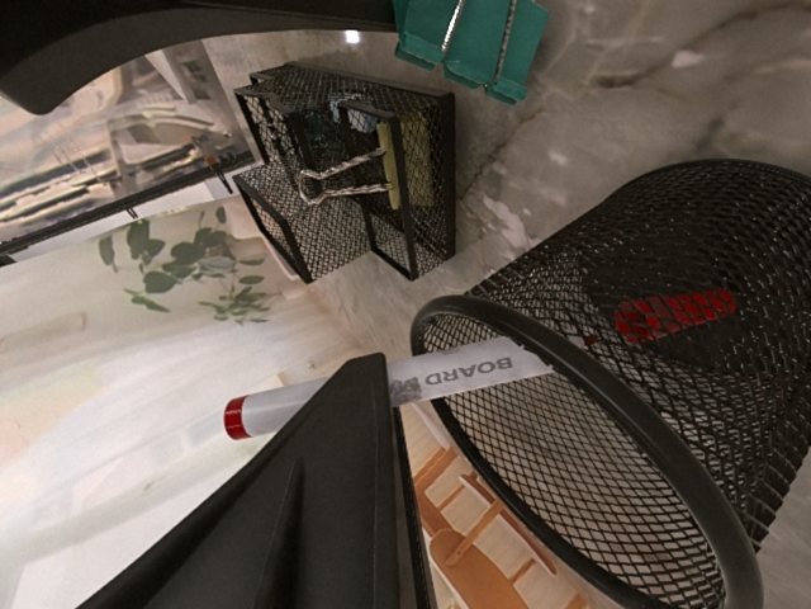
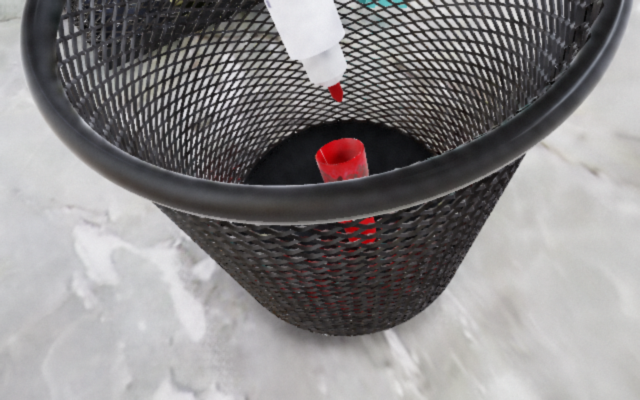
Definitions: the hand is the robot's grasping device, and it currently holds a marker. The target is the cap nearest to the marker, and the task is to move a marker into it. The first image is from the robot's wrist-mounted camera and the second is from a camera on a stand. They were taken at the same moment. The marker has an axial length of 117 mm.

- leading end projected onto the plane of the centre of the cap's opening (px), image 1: (644,328)
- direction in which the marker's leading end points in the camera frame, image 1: [0.97, -0.23, -0.03]
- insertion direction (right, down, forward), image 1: [0.98, -0.19, 0.10]
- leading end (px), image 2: (340,102)
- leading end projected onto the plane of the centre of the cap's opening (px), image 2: (353,154)
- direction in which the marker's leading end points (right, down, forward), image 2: [0.39, 0.74, 0.55]

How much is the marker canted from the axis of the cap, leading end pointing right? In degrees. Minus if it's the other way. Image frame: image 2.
8

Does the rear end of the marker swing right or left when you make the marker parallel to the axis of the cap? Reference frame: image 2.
right
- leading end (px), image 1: (598,338)
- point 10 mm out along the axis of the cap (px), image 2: (330,119)
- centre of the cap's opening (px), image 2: (339,151)

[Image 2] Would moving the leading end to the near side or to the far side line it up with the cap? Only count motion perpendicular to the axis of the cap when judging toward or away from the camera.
far side
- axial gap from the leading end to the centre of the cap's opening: 16 mm

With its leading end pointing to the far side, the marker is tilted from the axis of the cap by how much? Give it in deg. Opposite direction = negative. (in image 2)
-1
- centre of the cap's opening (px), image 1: (630,322)
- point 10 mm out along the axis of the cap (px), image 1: (603,327)
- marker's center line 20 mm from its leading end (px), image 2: (308,24)
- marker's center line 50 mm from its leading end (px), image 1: (439,373)
